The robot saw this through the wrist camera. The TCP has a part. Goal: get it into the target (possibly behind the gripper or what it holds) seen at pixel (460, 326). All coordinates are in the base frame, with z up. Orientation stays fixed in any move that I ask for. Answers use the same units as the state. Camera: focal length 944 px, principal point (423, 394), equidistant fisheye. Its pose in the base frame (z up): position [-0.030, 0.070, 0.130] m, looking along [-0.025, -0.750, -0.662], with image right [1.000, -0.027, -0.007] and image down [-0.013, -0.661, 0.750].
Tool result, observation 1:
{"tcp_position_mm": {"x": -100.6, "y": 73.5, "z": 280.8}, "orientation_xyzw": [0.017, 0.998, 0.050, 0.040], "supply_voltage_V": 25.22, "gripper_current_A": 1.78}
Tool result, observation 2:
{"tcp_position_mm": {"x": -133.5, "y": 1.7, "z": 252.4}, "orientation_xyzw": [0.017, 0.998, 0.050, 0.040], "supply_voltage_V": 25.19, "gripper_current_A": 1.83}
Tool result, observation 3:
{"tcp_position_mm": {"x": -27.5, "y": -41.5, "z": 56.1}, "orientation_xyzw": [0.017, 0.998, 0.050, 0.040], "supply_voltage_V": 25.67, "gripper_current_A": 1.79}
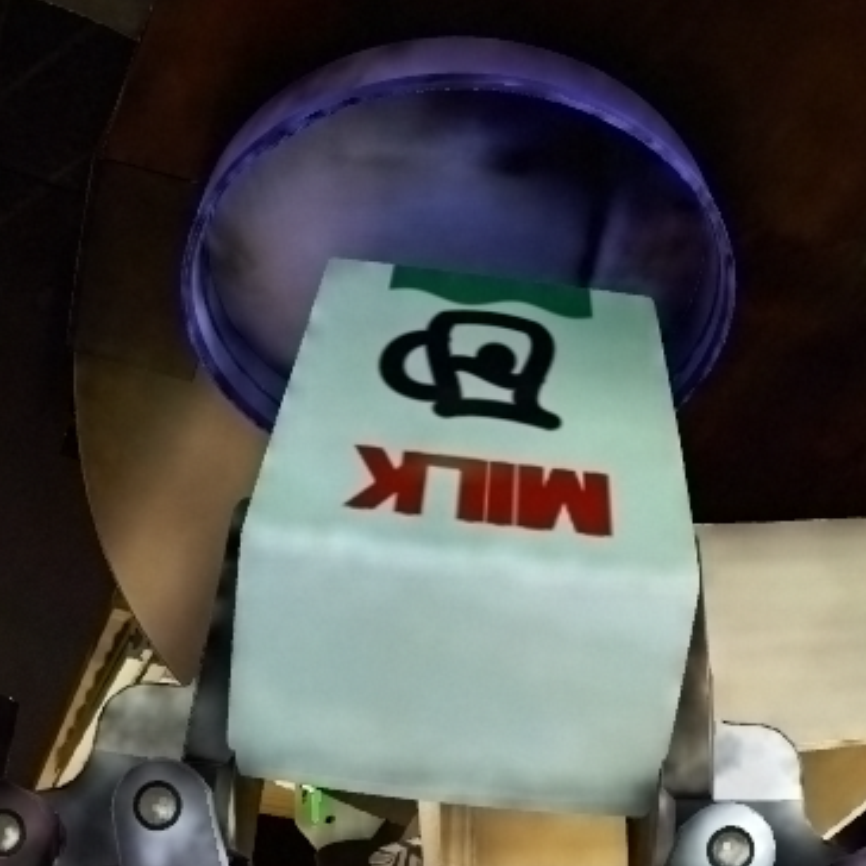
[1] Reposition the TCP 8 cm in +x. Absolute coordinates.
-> {"x": 52.5, "y": -41.5, "z": 56.1}

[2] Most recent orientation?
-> [0.017, 0.998, 0.050, 0.040]

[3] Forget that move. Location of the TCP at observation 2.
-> {"x": -133.5, "y": 1.7, "z": 252.4}

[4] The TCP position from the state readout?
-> {"x": -27.5, "y": -41.5, "z": 56.1}

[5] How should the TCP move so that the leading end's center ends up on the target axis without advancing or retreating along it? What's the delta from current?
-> {"x": -2.7, "y": 7.9, "z": 0.0}
